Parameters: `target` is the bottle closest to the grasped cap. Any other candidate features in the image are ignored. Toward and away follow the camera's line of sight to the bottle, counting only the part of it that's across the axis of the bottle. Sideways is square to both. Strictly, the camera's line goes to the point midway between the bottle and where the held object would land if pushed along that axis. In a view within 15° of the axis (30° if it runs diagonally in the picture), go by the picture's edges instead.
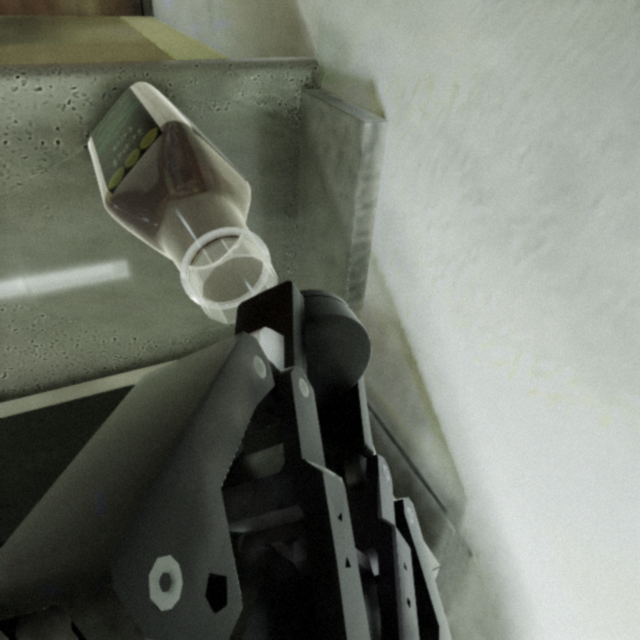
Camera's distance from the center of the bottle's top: 19.1 cm
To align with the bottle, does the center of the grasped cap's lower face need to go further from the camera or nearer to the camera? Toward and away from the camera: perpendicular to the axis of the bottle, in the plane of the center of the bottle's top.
Nearer
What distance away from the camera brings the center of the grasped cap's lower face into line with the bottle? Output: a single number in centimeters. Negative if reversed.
-0.44
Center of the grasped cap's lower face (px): (302, 335)
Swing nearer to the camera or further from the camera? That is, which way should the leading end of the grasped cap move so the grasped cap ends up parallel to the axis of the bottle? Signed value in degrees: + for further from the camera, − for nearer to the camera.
-6
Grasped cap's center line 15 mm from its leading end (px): (316, 360)
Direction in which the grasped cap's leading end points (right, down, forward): [-0.34, -0.53, 0.78]
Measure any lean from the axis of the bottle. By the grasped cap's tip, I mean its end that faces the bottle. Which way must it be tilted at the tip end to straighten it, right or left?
left
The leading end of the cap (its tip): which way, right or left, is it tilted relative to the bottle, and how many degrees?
Right, 4°
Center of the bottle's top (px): (239, 290)
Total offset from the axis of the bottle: 1.11 cm
